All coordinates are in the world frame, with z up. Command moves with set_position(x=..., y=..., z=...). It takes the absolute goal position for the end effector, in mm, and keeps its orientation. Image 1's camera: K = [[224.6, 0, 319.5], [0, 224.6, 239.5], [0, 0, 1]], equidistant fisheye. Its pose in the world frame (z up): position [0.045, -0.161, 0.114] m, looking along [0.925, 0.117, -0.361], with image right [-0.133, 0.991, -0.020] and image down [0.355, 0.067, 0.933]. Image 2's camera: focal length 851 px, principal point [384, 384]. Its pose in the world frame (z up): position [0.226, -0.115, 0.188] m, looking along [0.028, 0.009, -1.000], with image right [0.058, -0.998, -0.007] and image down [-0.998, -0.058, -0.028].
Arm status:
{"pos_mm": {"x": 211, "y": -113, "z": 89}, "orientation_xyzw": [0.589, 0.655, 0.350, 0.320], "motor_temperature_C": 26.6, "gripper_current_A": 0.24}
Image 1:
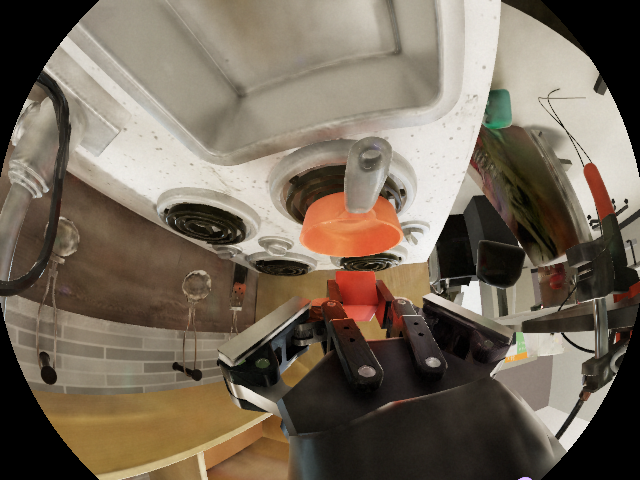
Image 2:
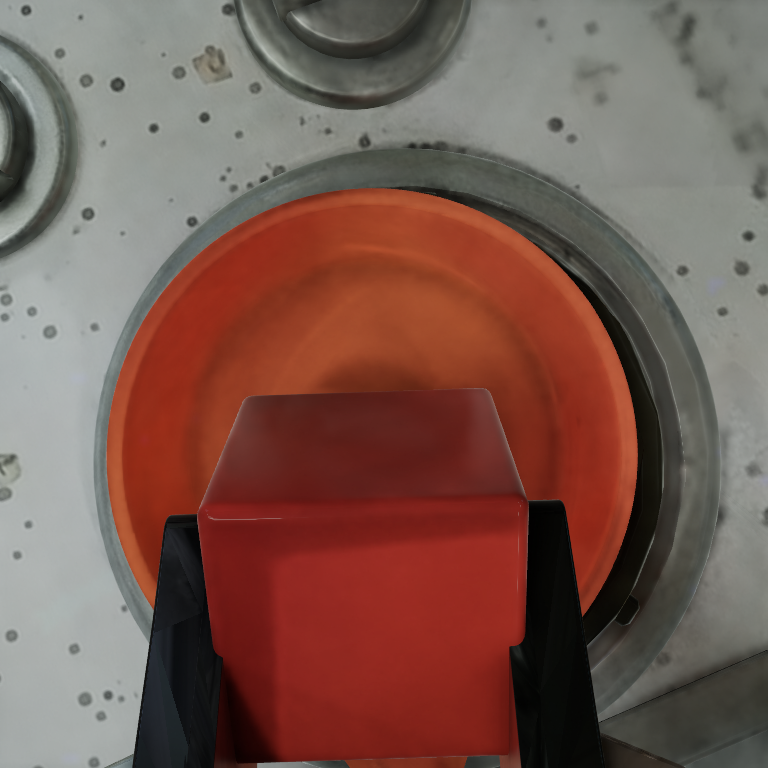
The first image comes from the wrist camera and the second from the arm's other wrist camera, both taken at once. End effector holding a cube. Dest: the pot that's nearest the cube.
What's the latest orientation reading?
[0.589, 0.655, 0.350, 0.320]
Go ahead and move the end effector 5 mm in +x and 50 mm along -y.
set_position(x=216, y=-163, z=89)
